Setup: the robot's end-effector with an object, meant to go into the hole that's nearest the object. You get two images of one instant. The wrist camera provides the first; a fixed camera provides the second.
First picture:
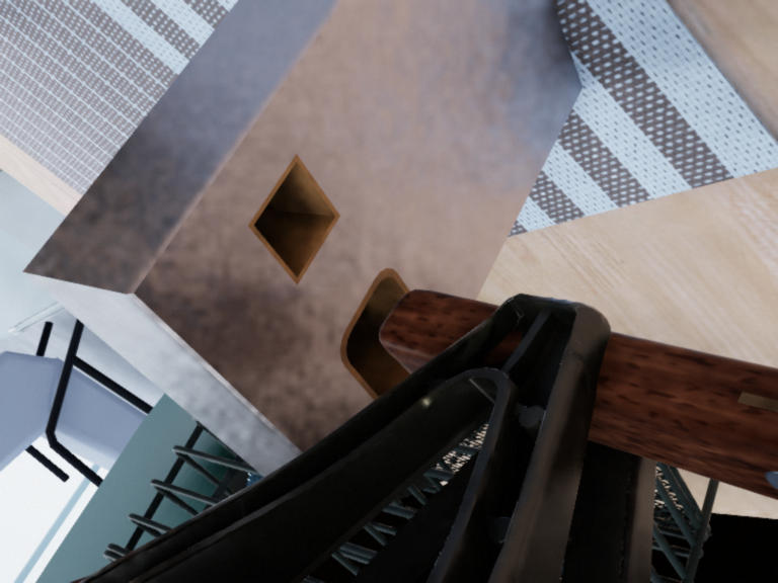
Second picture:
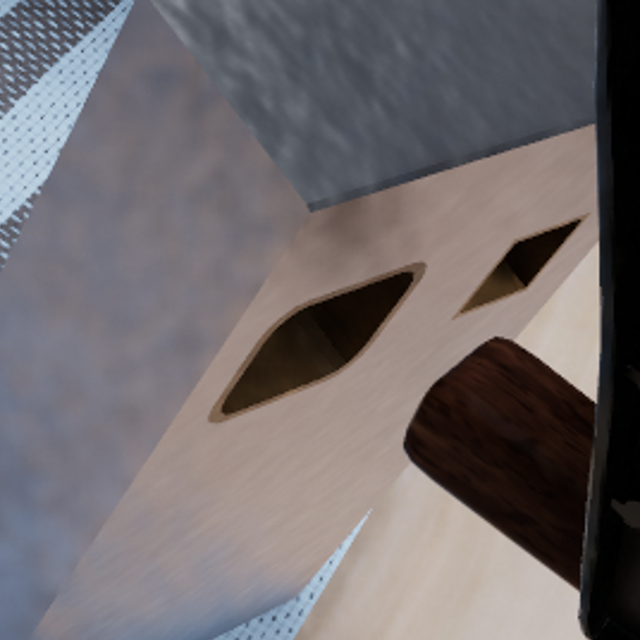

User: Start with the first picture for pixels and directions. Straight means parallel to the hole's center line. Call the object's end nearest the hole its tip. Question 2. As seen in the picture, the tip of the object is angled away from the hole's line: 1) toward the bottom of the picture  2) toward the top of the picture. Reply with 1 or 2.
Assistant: 2

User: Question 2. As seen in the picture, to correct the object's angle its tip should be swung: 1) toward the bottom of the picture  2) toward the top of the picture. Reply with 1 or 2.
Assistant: 1

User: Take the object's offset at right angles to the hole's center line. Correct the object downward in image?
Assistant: Yes

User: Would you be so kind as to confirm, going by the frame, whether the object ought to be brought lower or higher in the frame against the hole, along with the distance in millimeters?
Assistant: Lower, 2 mm

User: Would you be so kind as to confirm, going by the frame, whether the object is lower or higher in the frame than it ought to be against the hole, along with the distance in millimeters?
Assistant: Higher, 2 mm

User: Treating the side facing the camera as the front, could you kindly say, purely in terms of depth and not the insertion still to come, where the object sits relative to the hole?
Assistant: In front of it

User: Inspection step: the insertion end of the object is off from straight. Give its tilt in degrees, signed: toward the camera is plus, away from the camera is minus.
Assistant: -15°

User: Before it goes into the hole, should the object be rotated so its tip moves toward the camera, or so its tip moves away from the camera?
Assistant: It should be rotated so its tip moves toward the camera.
